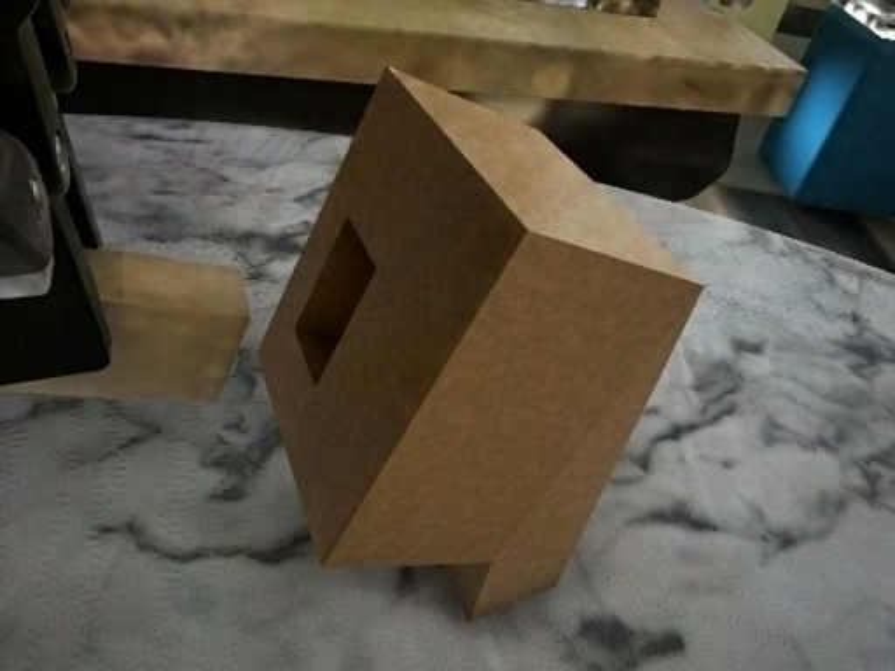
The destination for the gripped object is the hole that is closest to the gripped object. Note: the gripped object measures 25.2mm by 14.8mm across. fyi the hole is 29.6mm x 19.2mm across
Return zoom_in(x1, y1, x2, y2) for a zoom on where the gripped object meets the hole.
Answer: zoom_in(50, 100, 430, 480)
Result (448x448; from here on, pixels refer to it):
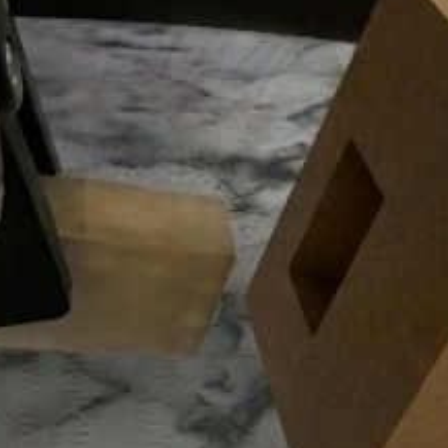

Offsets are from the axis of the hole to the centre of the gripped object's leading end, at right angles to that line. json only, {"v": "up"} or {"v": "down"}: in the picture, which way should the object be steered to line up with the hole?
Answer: {"v": "up"}

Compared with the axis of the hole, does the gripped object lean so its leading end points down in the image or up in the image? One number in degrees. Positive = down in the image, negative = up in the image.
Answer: -3

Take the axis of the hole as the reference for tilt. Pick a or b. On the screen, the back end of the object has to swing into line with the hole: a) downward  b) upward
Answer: b

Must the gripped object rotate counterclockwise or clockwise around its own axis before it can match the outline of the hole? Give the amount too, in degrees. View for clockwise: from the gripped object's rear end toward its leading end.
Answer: 7 degrees counterclockwise

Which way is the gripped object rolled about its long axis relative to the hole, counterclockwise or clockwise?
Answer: clockwise

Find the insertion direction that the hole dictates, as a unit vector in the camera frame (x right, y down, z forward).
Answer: [0.81, 0.15, 0.57]

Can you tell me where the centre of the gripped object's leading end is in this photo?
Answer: (211, 279)

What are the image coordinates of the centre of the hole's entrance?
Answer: (331, 237)

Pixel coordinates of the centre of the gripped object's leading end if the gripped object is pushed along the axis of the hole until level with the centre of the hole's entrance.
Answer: (292, 291)

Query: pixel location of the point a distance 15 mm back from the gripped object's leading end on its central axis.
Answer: (119, 270)

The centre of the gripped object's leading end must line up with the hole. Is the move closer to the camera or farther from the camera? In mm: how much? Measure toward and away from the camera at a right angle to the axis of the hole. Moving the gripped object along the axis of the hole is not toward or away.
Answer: 12.2 mm closer

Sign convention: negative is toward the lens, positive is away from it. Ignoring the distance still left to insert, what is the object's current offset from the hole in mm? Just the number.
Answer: 12.2

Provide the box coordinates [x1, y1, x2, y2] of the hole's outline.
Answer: [287, 136, 385, 338]

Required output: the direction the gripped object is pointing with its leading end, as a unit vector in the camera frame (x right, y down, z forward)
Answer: [0.85, 0.11, 0.52]

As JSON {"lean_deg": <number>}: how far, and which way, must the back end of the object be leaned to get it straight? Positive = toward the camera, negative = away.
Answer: {"lean_deg": 4}

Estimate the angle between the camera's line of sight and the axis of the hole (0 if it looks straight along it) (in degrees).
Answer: 65

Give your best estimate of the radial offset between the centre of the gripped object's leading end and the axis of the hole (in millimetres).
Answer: 16.2

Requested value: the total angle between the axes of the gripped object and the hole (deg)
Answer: 5
